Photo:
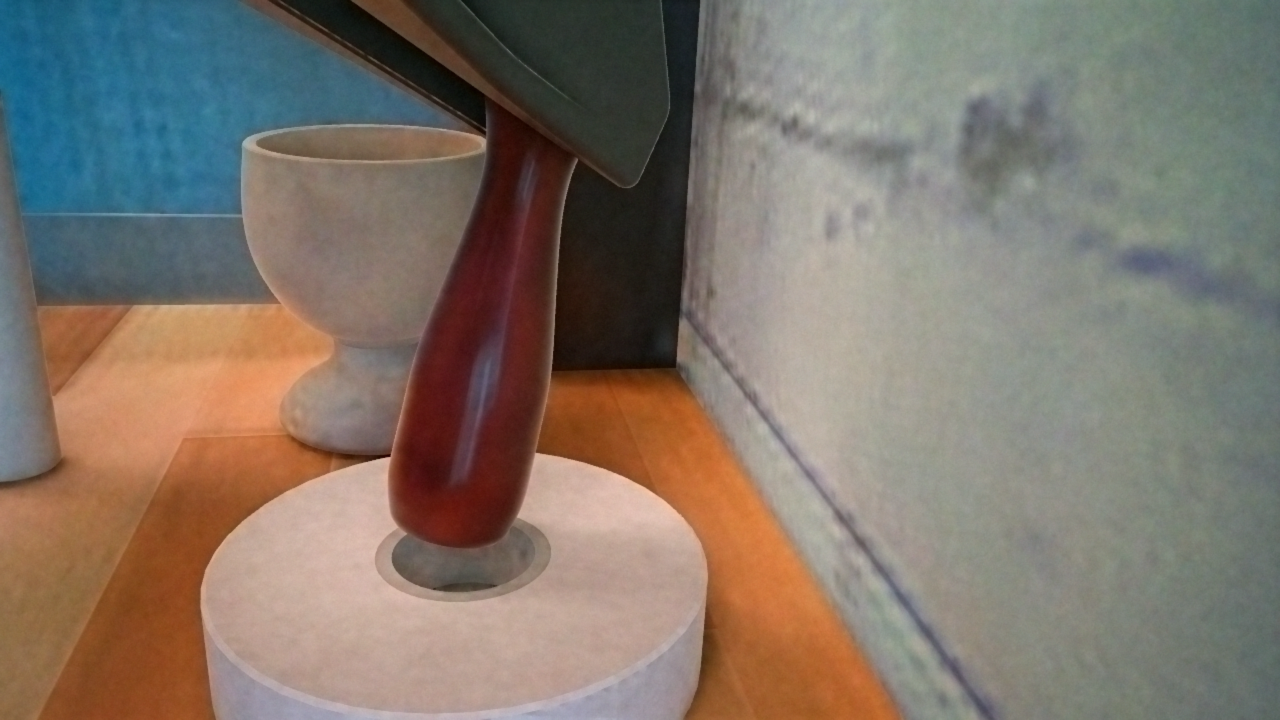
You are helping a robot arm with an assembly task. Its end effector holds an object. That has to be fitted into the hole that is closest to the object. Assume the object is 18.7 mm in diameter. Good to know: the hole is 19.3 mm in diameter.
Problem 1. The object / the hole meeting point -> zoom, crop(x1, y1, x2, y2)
crop(120, 60, 770, 710)
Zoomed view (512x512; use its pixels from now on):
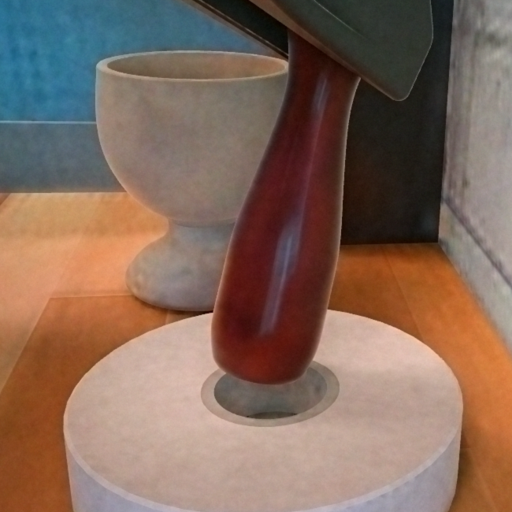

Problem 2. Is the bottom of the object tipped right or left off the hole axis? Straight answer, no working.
Left

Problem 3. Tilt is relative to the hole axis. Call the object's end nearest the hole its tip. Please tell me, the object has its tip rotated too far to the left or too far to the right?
Too far to the left.

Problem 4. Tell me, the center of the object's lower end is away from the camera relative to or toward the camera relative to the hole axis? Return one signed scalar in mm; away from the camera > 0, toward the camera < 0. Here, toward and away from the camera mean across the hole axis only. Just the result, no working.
+0.4

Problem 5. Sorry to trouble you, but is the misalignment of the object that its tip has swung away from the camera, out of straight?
No

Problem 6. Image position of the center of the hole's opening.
(271,387)

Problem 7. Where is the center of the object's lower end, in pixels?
(258,367)

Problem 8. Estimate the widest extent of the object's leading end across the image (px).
96 px

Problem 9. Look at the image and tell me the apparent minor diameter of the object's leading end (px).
33 px

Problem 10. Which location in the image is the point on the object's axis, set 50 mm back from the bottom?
(322,79)

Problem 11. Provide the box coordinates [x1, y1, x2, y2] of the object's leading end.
[210, 349, 305, 387]

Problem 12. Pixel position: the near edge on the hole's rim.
(272,419)

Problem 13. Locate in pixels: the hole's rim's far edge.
(270,360)

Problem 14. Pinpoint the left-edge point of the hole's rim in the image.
(213,390)

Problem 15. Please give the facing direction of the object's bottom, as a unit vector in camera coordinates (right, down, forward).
[-0.24, 0.96, 0.15]

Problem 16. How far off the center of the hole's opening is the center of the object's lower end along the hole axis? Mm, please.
3.9 mm

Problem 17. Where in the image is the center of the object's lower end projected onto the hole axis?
(270,368)

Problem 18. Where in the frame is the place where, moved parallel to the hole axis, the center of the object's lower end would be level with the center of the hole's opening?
(258,387)
